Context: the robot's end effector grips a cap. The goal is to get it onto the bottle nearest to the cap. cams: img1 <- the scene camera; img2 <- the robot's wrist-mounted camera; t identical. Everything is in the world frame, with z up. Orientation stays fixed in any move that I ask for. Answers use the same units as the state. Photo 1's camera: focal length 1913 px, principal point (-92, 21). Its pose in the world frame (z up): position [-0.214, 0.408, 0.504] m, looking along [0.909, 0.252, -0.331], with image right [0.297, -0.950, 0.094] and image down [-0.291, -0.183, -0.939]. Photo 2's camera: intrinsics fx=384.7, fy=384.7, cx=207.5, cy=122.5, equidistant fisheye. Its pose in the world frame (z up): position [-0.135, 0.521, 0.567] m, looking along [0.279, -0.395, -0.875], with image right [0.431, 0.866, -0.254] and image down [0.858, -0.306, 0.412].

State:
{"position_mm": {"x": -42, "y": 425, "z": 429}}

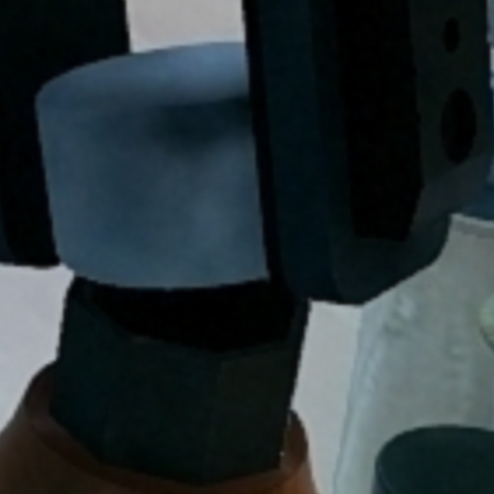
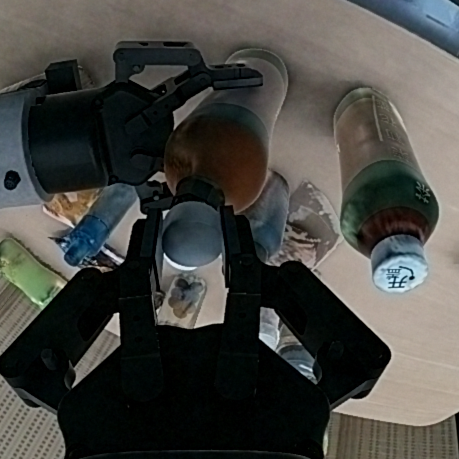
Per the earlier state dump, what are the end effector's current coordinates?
{"x": -42, "y": 425, "z": 429}
